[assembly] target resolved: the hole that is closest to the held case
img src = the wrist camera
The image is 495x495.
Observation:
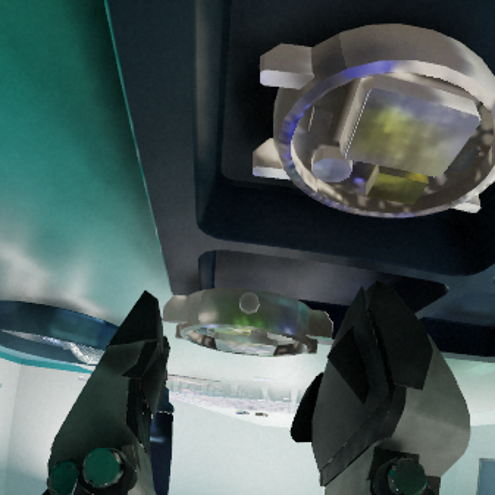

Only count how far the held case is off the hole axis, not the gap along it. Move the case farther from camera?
Yes
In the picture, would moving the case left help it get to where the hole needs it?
No
